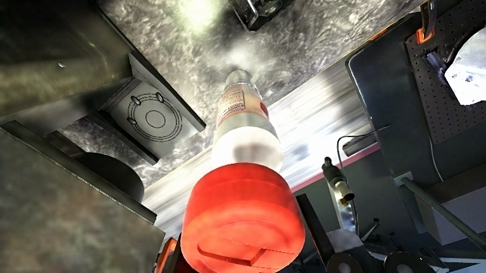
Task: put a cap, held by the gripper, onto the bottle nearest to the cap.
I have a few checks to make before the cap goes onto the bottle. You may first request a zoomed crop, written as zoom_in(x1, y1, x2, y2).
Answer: zoom_in(170, 63, 380, 273)
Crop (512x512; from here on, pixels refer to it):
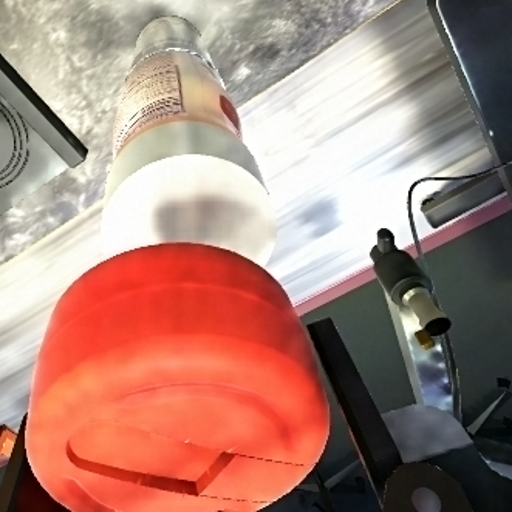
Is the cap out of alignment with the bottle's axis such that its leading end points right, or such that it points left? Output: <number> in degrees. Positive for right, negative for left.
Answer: -1
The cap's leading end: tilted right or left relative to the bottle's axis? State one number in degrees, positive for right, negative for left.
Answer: -1
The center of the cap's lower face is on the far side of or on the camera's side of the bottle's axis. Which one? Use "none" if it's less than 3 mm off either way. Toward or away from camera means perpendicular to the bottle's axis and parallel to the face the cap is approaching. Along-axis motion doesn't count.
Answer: far side
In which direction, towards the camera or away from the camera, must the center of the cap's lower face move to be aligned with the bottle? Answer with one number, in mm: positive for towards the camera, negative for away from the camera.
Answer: 8
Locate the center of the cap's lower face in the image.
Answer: (172, 344)
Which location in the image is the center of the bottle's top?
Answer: (189, 238)
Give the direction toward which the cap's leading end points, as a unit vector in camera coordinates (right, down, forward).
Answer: [-0.06, -0.47, 0.88]
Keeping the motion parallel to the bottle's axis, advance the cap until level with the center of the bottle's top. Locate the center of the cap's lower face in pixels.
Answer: (169, 256)
